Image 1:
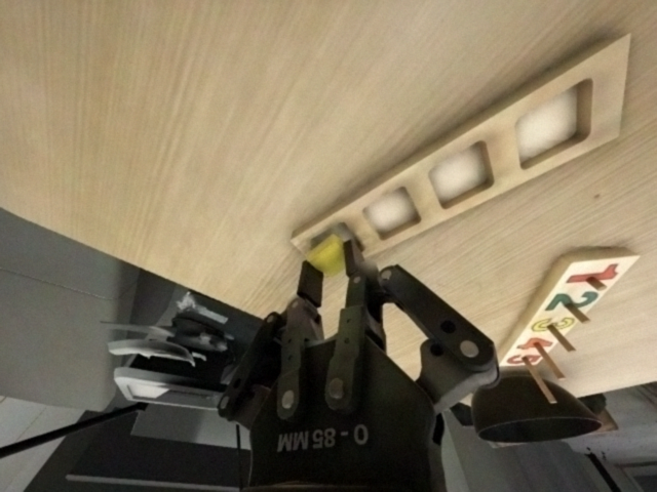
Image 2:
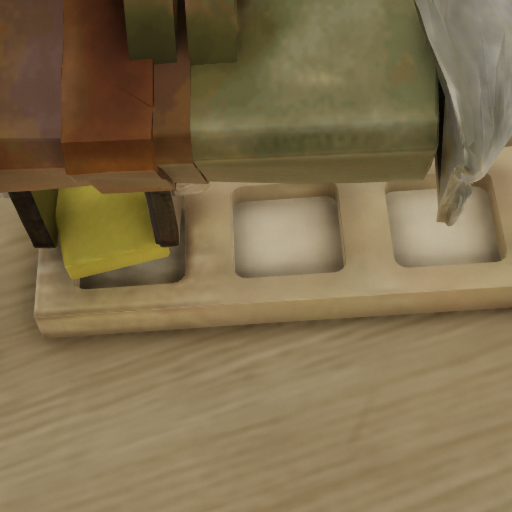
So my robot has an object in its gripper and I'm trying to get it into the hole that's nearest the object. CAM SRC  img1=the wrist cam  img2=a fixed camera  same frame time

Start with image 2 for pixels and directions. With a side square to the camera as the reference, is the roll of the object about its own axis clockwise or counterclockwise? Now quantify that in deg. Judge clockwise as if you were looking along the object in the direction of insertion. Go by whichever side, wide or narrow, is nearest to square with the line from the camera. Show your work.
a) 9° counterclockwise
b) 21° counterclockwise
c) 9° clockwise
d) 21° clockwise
Across its leading end, its midline runs from [63, 240] to [161, 216]
Square to the camera, that would run from [65, 246] to [158, 209]
So it's rolled about 9° clockwise
=> c
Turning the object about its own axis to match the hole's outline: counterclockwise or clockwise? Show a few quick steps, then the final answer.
Across its leading end, its midline runs from [63, 240] to [161, 216]
Matched to the hole, that would run from [63, 231] to [162, 224]
So it's rolled about 11° counterclockwise
=> clockwise
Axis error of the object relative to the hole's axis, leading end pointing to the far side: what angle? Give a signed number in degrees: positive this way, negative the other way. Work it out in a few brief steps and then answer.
Leading end at [112, 228]
10 mm back along its center line: [106, 214]
If it were straight, that would be at [107, 210]
The difference has a component of 3.6 px to the near side
At about 2.61 px/mm, that's 3.6 / 2.61 = 1.4 mm
Its tail end leans asin(1.4 / 10) = 8° that way, so its leading end points to the far side
=> 8
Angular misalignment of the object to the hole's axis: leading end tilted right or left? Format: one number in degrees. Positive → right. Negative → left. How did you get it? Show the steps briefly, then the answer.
Leading end at [112, 228]
10 mm back along its center line: [106, 214]
If it were straight, that would be at [107, 210]
The difference has a component of 1.7 px left
At about 3.25 px/mm, that's 1.7 / 3.25 = 0.5 mm
Its tail end leans asin(0.5 / 10) = 3° that way, so its leading end points right
=> 3
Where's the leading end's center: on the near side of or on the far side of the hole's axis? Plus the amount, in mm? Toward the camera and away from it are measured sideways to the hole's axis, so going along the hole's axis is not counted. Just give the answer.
far side, 1.7 mm
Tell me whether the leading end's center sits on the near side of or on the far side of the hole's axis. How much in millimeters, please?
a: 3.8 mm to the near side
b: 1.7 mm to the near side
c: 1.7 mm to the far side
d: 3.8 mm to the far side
c
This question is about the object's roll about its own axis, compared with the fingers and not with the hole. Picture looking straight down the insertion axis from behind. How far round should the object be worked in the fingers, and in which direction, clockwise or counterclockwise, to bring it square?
14° clockwise
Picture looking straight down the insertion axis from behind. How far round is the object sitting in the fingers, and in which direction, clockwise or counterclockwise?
14° counterclockwise
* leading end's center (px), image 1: [331, 252]
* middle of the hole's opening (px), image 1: [337, 245]
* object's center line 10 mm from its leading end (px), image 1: [332, 261]
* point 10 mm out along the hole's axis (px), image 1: [337, 253]
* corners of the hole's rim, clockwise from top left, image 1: [307, 241], [343, 220], [365, 250], [331, 267]
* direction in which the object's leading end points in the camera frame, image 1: [-0.05, -0.71, 0.71]
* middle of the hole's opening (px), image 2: [130, 238]
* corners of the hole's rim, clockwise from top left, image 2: [77, 196], [184, 189], [185, 282], [72, 289]
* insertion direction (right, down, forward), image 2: [0.04, 0.54, 0.84]
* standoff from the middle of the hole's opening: 5.6 mm
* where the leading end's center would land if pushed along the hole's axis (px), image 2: [115, 237]
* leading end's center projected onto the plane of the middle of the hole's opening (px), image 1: [332, 247]
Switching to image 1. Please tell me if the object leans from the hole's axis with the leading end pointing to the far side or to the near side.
near side
